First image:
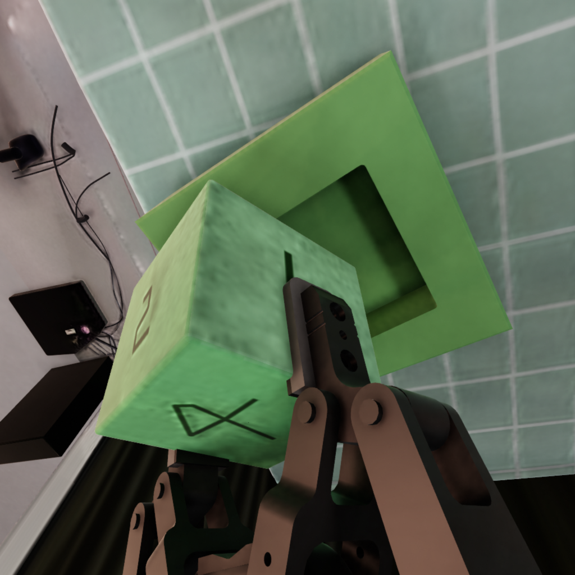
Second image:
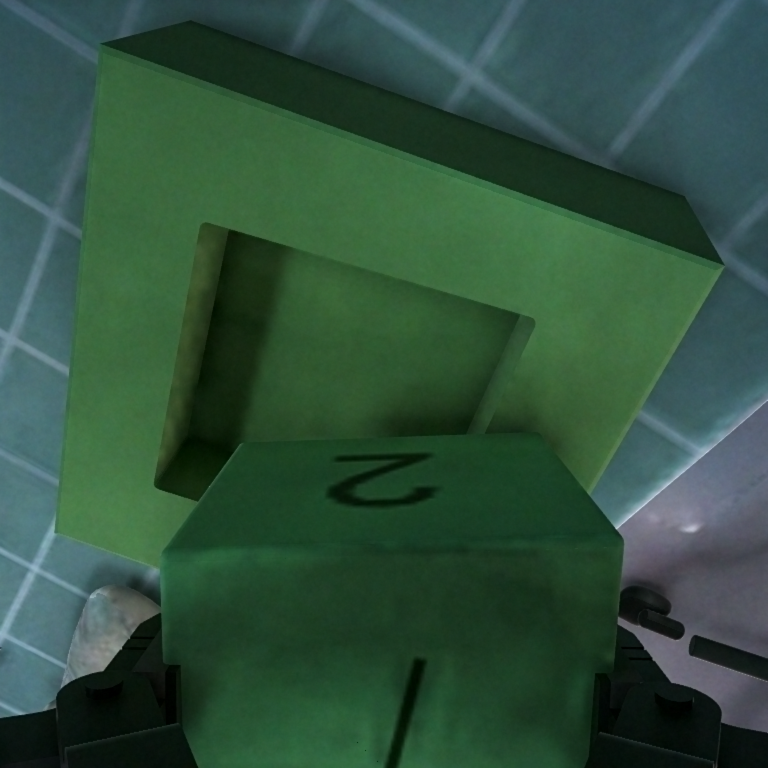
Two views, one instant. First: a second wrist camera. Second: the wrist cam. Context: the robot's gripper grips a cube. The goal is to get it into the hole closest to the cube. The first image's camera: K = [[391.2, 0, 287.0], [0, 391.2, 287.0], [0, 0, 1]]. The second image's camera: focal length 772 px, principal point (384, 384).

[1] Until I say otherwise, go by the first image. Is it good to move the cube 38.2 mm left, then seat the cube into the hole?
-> No. That move goes the wrong way. Tilt the cube's tail end 13° left and 18° towards the camera, pivoting on its leading end. Twist it 17° clockwise, as seen from its tail end. Shift the cube 38.2 mm right. Then slide it straight in.
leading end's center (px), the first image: (244, 277)
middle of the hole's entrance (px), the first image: (331, 280)
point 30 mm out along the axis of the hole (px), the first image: (330, 315)
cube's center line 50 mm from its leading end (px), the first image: (240, 385)
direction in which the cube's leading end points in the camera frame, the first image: [-0.05, -0.75, 0.66]
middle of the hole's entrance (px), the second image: (323, 413)
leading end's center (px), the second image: (386, 584)
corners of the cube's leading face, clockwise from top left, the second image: (239, 424), (540, 430), (522, 732), (243, 726)
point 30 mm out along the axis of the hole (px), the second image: (289, 492)
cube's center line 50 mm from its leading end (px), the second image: (386, 713)
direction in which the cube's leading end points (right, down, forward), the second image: [0.00, -0.18, 0.98]
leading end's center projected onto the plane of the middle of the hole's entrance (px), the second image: (398, 532)
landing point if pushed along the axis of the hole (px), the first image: (252, 259)
